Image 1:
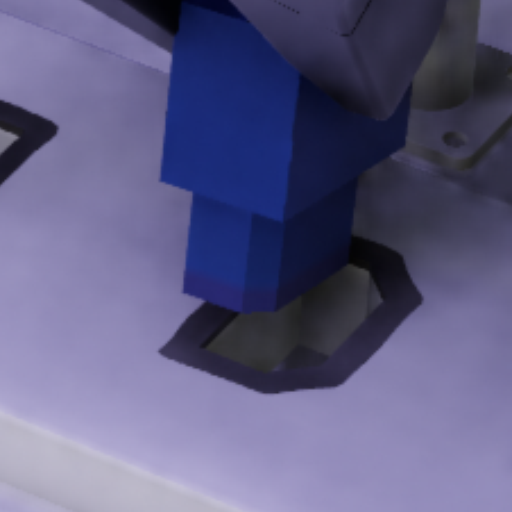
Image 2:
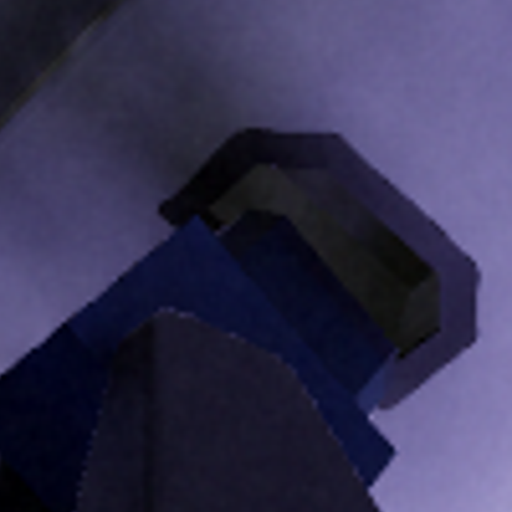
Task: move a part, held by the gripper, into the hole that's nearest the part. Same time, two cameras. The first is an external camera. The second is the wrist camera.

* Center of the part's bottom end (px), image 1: (271,275)
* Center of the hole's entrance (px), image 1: (303,310)
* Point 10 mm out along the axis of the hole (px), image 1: (310,215)
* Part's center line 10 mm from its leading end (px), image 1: (282,167)
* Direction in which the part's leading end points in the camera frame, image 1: [-0.09, 0.89, 0.45]
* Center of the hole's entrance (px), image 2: (334,258)
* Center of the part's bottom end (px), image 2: (305,308)
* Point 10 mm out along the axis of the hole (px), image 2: (301,336)
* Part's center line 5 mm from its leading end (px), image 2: (275,339)
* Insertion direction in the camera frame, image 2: [0.28, -0.42, 0.86]
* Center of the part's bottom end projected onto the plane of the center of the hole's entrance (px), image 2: (315,286)
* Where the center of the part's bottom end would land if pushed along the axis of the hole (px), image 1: (269,302)

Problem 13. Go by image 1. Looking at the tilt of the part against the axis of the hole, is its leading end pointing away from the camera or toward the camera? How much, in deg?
12° toward

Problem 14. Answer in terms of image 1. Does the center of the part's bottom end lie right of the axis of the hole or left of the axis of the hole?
Left

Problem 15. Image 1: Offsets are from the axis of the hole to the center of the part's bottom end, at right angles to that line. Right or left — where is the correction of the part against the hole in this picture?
Right

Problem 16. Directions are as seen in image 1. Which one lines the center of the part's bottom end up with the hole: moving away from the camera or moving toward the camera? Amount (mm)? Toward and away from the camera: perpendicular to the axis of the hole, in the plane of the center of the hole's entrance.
0.7 mm toward

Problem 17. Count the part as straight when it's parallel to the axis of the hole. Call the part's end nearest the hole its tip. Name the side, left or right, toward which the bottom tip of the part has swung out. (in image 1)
left

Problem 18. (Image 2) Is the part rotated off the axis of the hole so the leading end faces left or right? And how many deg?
12° right

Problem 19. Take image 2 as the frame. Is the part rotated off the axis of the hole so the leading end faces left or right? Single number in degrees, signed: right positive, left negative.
12
